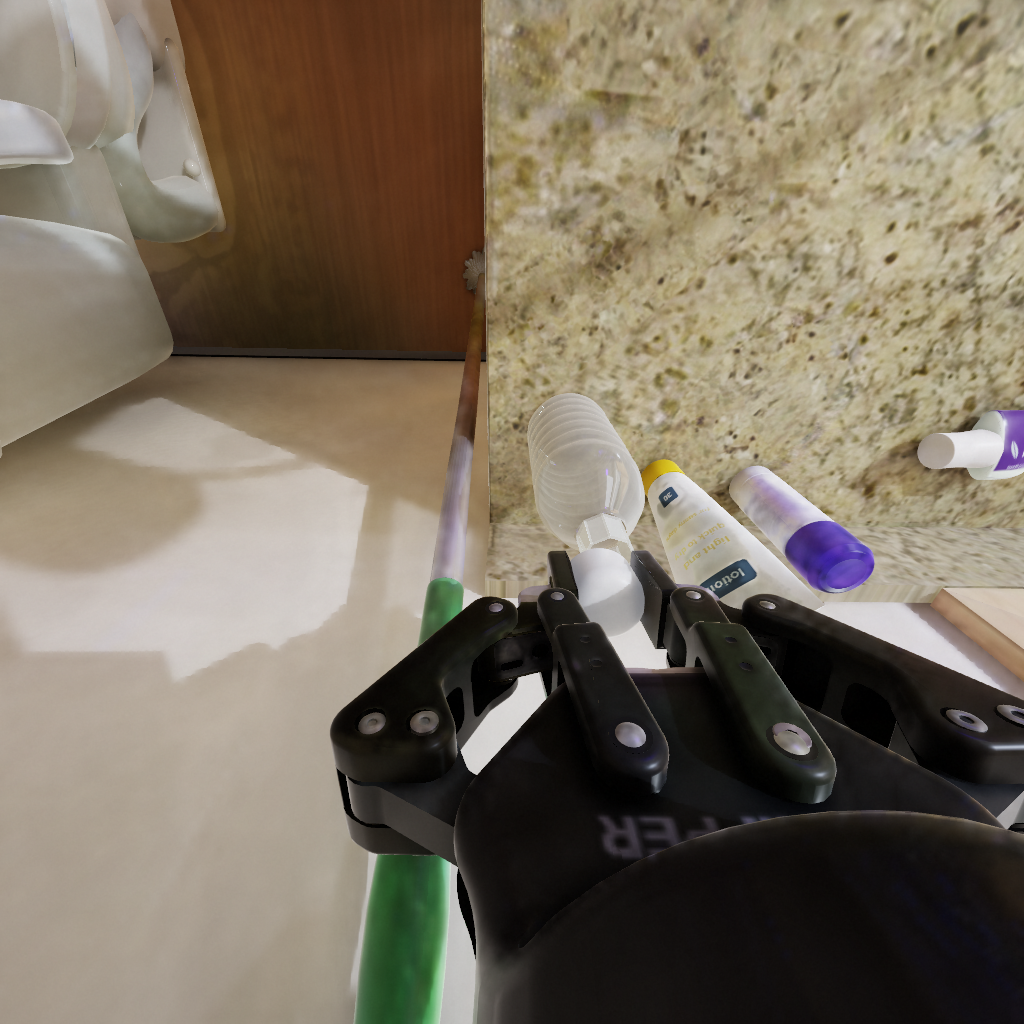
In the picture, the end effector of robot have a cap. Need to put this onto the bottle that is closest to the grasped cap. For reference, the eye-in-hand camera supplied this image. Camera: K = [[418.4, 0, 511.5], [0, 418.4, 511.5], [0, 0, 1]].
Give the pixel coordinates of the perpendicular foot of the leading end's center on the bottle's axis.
[615, 577]

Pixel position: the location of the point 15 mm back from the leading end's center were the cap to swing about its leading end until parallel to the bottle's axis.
[604, 607]

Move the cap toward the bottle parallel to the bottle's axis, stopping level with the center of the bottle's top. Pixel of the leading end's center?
[592, 561]

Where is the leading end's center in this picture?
[597, 580]

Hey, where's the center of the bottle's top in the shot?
[608, 557]

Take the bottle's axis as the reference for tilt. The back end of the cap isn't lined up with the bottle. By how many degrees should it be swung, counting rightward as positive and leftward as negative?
-4.4°

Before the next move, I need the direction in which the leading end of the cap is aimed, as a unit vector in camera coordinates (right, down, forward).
[0.01, -0.26, 0.97]

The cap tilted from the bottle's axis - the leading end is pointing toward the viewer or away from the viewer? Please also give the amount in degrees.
15.0° away

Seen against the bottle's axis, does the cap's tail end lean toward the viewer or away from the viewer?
toward
